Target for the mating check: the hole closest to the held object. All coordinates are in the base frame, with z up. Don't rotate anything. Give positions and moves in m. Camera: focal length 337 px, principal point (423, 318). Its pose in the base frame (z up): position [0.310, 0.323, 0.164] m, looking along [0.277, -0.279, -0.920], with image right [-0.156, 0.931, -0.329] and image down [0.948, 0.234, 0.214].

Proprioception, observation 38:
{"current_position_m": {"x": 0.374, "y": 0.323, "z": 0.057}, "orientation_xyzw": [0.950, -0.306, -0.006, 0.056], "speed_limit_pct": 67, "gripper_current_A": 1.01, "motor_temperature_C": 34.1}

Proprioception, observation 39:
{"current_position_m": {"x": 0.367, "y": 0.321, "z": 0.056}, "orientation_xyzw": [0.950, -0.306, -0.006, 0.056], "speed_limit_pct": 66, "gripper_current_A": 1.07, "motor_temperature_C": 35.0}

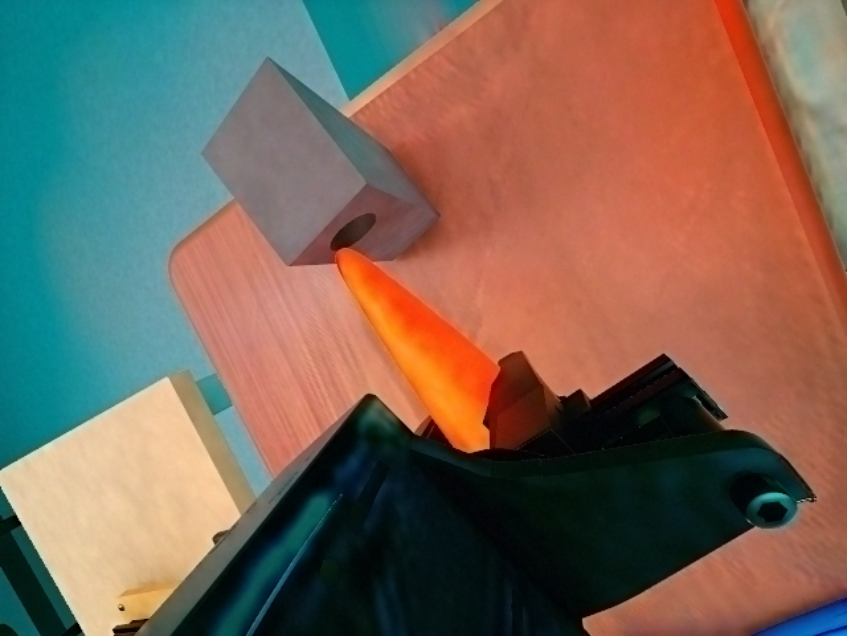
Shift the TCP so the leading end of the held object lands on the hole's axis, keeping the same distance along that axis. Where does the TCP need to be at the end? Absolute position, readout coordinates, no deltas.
{"x": 0.362, "y": 0.325, "z": 0.052}
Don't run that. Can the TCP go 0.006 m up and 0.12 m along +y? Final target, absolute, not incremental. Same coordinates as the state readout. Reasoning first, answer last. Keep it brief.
Now at {"x": 0.367, "y": 0.321, "z": 0.056}
Move by {"x": 0.000, "y": 0.120, "z": 0.006}
x: 0.367 + 0.000 = 0.367
y: 0.321 + 0.120 = 0.441
z: 0.056 + 0.006 = 0.062
=> {"x": 0.367, "y": 0.441, "z": 0.062}
